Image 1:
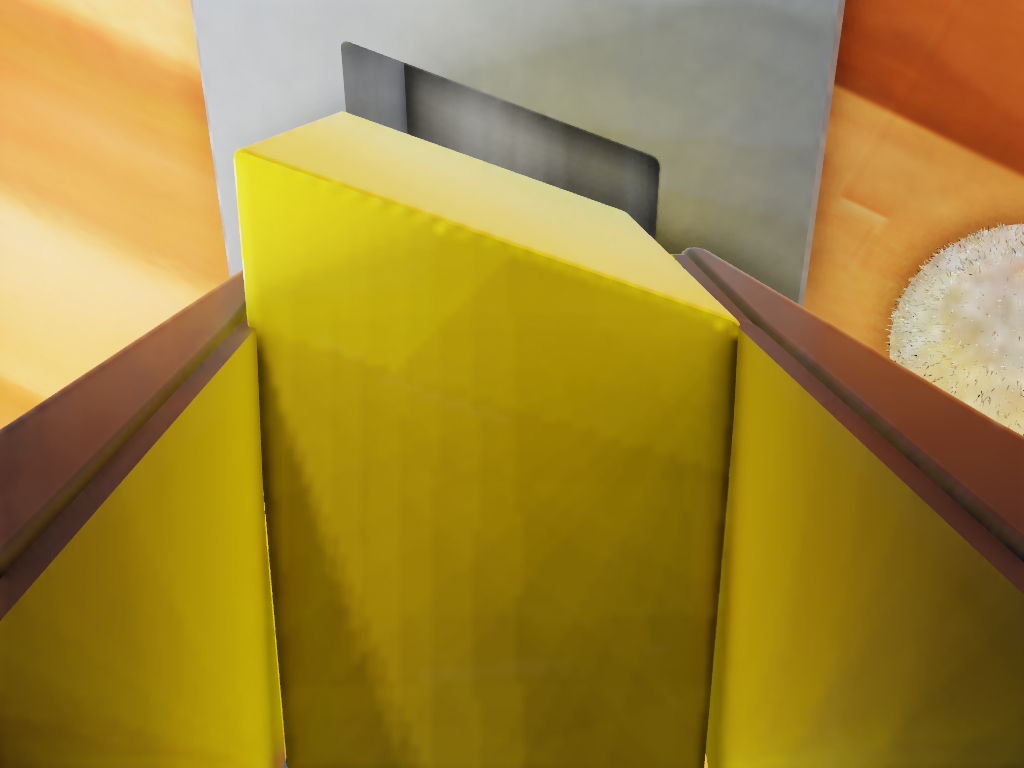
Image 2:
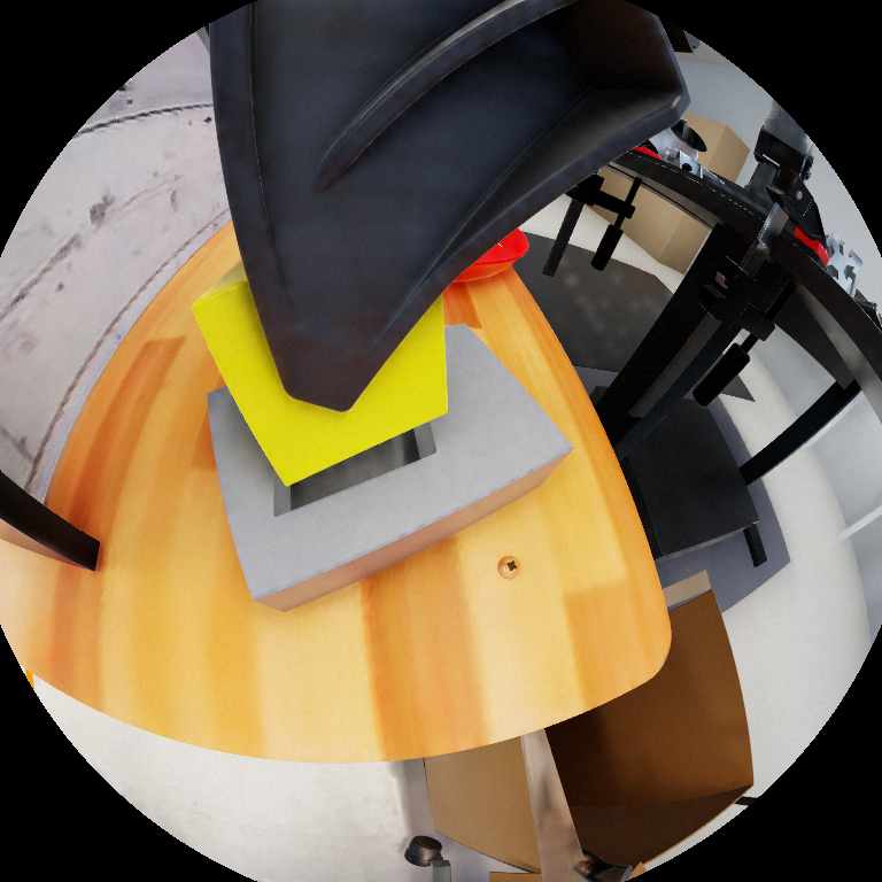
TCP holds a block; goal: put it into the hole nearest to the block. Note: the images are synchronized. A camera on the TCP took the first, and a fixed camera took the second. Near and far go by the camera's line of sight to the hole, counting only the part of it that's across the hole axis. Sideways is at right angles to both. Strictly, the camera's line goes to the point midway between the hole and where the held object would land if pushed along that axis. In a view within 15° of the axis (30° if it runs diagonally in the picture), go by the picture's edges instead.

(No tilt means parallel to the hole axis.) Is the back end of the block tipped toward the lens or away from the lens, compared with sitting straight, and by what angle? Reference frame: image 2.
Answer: Away from the lens, 11°
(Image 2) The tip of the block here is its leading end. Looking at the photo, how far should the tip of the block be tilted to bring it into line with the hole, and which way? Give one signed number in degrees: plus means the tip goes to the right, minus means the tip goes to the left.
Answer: -12°
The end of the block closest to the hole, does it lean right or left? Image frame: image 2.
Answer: It leans right.
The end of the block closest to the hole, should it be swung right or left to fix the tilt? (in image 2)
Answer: It should be swung left.
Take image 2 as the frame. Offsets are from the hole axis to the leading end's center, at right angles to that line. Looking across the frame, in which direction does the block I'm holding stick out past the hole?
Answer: To the right.
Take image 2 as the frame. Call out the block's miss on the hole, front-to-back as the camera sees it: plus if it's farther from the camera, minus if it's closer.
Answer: +1.3 mm
